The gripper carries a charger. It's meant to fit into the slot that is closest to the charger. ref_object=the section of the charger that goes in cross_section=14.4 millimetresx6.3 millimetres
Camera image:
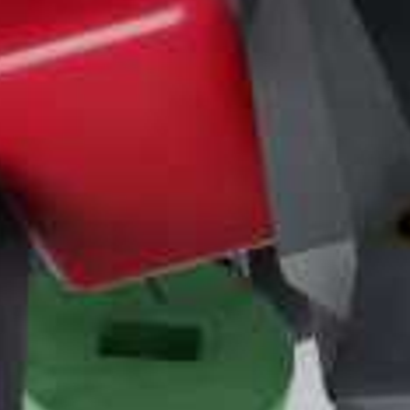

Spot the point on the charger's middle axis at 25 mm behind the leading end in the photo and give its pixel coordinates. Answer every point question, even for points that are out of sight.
(150, 176)

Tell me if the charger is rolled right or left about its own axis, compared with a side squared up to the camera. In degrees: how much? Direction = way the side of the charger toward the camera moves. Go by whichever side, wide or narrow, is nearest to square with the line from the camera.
16° left

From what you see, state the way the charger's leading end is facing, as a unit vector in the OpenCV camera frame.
[0.29, 0.57, 0.77]

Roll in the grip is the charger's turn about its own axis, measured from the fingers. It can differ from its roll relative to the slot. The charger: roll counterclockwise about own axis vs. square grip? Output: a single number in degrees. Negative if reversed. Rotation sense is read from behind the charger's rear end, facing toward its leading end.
-2

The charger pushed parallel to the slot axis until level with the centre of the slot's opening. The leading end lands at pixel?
(193, 332)

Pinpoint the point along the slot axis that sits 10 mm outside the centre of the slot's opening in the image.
(157, 292)

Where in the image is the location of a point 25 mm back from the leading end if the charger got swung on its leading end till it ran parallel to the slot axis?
(226, 145)

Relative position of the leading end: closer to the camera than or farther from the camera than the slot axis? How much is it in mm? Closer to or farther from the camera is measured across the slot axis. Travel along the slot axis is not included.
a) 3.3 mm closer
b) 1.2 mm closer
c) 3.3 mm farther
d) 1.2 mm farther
c

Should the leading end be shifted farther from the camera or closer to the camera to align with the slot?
closer

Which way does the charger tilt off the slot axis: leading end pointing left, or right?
right

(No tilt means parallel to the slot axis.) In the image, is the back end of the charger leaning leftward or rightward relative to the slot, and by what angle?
Leftward, 22°

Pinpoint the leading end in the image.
(203, 278)

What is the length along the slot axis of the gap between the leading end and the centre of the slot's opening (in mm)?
11.2

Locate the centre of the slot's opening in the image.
(150, 341)

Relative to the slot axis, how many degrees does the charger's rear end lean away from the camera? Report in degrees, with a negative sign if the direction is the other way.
-15
